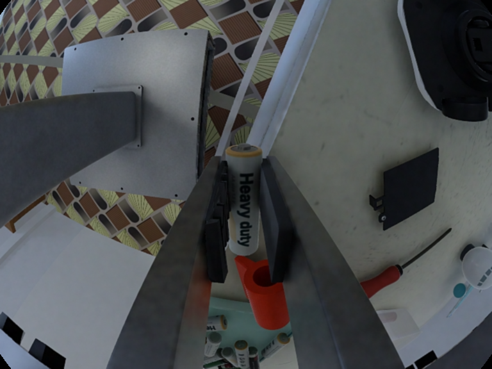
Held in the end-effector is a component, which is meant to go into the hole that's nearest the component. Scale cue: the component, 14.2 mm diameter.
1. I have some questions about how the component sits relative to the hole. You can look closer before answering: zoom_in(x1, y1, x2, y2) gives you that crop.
zoom_in(180, 120, 400, 340)
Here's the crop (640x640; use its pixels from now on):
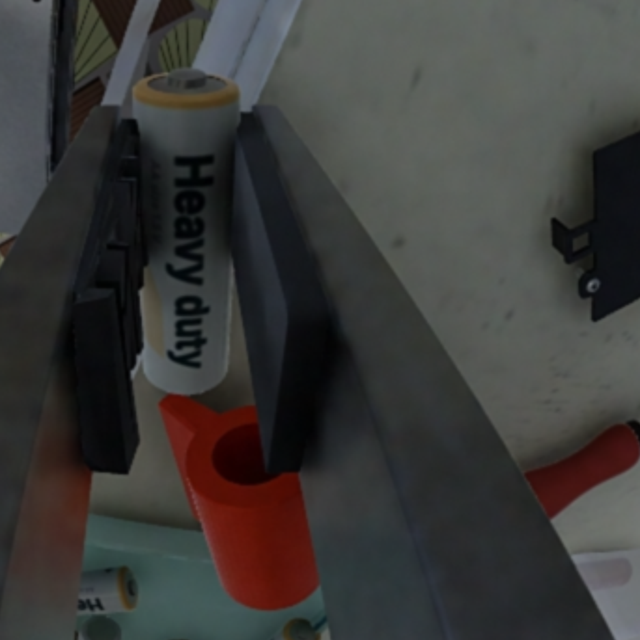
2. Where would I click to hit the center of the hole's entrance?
[252, 452]
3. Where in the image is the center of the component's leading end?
[185, 369]
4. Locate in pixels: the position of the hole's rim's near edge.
[260, 484]
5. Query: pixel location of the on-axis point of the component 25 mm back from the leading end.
[185, 242]
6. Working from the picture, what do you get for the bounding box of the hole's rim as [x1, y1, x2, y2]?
[211, 423, 294, 485]
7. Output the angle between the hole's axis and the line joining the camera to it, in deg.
40 degrees
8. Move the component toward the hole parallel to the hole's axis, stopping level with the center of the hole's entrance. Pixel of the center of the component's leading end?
[206, 452]
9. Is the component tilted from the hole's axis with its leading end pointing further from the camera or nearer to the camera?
Further
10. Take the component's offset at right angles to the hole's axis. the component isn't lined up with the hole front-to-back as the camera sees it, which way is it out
back, away from the camera
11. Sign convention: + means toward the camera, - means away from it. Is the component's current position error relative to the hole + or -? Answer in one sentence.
The error is -.
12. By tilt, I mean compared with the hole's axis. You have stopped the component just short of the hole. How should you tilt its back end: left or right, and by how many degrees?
Left, 10°
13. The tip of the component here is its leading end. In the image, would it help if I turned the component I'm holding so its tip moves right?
Yes
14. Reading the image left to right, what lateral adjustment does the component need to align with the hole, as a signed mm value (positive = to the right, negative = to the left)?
+9 mm
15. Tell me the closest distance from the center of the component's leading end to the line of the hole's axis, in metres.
0.009 m
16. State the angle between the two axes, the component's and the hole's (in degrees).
11 degrees
